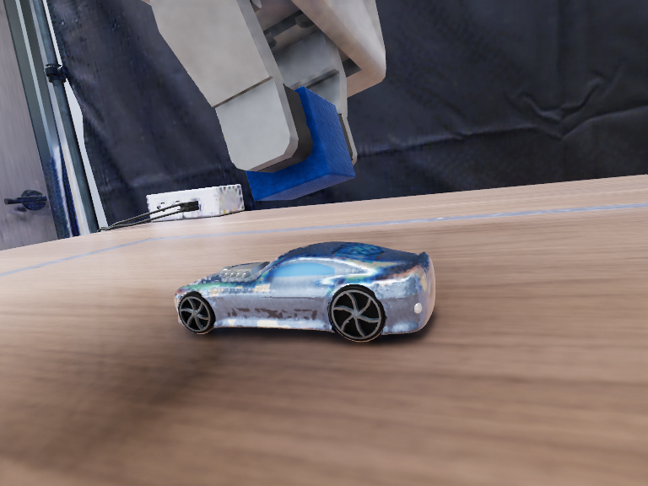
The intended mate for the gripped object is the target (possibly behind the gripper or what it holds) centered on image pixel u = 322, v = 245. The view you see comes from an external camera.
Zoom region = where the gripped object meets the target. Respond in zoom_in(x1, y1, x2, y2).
zoom_in(210, 110, 400, 300)
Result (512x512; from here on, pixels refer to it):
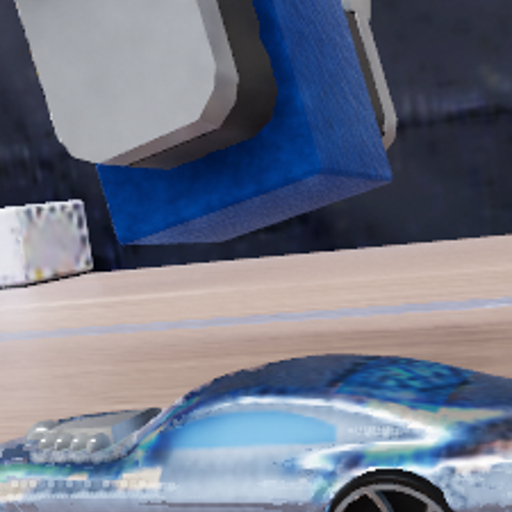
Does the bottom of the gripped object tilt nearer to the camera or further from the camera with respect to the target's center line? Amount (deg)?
9 deg nearer
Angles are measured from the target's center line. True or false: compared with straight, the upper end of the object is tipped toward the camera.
False
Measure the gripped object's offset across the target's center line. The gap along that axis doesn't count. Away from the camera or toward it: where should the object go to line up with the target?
Toward it
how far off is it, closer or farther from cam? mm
farther, 16 mm
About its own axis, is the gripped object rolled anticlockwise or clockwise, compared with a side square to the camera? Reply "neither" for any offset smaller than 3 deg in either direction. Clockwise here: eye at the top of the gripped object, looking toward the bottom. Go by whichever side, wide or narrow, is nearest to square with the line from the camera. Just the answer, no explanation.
Clockwise
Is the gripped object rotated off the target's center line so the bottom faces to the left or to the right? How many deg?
9 deg right
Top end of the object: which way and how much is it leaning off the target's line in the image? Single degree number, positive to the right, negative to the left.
-9°
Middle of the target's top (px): [302, 364]
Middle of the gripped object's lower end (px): [263, 212]
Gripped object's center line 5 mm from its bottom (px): [251, 170]
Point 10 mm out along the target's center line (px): [290, 267]
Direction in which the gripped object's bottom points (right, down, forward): [0.28, 0.96, 0.01]
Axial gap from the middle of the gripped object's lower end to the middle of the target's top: 15 mm
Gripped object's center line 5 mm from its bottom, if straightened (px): [258, 168]
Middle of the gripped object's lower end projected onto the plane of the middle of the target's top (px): [280, 343]
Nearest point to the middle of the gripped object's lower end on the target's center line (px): [284, 213]
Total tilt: 13 deg
